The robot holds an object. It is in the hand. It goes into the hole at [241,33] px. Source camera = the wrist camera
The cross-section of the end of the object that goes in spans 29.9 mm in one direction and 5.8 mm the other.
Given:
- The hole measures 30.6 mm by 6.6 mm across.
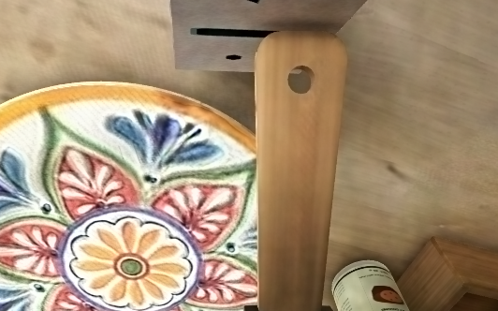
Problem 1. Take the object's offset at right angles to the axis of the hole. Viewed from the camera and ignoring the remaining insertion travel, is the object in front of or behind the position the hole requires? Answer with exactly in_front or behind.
in_front

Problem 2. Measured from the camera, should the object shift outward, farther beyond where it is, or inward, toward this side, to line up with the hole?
Outward

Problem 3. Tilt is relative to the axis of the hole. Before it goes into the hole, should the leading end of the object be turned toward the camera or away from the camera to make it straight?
away

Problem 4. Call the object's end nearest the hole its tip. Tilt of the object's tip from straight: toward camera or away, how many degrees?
Toward, 2.8°

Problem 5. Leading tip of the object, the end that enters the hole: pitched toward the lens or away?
Toward the lens

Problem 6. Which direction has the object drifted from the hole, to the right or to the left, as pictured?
It has drifted to the right.

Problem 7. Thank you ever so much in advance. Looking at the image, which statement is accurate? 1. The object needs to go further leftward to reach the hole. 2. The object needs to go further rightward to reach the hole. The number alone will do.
1

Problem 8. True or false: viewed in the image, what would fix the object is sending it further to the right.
False
